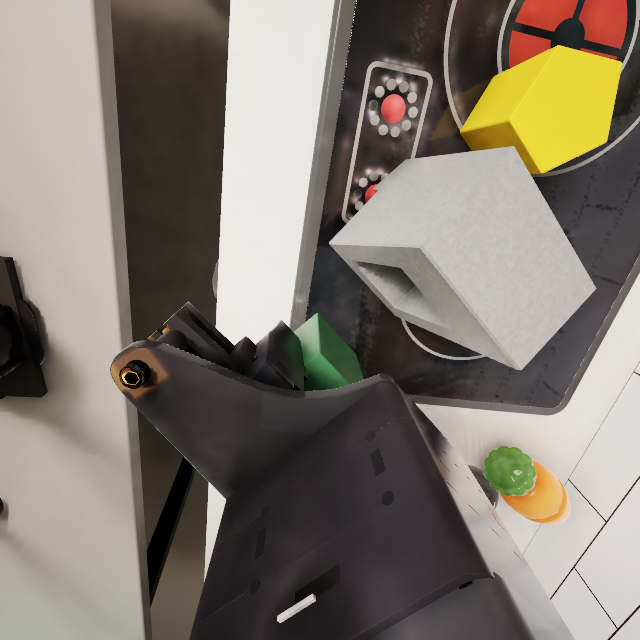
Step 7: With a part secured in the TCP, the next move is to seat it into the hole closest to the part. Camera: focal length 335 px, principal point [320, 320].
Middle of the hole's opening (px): [396, 291]
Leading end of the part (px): [341, 354]
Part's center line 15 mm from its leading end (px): [310, 377]
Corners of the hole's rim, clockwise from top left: [350, 260], [400, 267], [455, 331], [394, 307]
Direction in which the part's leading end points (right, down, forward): [0.76, -0.62, -0.20]
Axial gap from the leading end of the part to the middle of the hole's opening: 3.15 cm
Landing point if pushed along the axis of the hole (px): [400, 291]
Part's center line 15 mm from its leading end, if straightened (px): [313, 383]

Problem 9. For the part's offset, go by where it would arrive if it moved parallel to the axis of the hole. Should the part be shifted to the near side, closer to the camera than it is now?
No

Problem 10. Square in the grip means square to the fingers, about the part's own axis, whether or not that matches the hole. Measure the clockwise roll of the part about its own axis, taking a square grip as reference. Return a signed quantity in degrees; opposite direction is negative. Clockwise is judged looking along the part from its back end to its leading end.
0

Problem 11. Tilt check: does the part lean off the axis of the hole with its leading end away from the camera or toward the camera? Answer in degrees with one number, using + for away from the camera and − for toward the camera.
-12

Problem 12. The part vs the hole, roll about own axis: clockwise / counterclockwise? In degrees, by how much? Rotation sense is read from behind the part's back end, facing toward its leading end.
Counterclockwise, 4°

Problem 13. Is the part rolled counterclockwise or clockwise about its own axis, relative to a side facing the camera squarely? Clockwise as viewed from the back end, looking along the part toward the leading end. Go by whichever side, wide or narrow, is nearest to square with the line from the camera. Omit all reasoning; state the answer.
Clockwise

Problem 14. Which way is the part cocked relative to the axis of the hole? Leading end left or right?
Right

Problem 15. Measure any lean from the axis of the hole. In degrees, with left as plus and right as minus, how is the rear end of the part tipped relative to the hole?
+9°
